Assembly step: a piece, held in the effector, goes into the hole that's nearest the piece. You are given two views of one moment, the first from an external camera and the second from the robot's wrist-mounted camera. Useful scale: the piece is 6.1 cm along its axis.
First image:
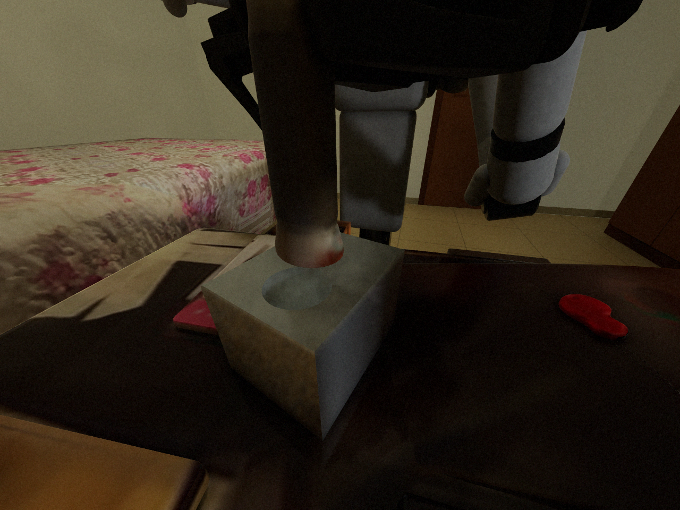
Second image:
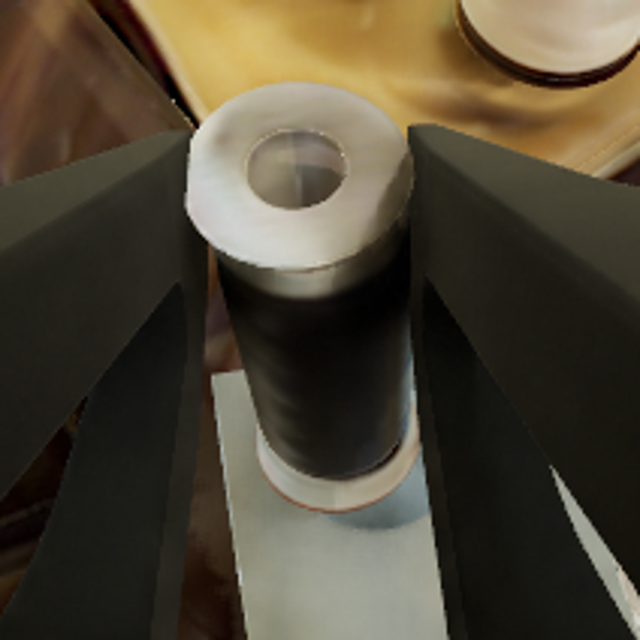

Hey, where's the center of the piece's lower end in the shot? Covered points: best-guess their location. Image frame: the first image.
[311, 251]
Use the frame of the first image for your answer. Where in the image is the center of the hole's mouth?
[297, 285]
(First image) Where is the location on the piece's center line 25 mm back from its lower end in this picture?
[305, 166]
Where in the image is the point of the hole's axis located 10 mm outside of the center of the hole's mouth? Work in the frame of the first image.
[294, 260]
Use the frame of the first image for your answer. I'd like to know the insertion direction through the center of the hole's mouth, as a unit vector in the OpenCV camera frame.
[0.00, 0.86, 0.51]
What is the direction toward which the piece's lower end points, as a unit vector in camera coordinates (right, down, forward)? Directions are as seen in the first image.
[0.00, 0.86, 0.50]
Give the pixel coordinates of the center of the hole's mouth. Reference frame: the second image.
[376, 455]
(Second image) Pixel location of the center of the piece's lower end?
[337, 444]
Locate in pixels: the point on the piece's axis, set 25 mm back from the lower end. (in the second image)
[322, 367]
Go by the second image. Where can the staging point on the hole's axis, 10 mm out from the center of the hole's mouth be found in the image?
[374, 431]
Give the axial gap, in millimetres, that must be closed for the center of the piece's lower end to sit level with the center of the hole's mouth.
14 mm
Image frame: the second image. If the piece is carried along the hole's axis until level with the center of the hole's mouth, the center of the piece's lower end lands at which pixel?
[342, 477]
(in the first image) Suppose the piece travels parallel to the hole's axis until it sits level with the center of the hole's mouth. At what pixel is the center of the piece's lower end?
[313, 287]
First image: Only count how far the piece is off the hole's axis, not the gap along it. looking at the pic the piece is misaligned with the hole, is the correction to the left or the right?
to the left
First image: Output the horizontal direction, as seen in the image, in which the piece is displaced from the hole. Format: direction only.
right
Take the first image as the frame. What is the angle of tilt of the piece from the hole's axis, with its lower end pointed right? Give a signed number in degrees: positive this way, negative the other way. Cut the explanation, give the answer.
0
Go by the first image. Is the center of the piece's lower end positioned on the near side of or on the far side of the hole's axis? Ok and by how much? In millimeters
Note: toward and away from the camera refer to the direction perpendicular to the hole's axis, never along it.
2 mm to the near side
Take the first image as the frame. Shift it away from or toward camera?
Away
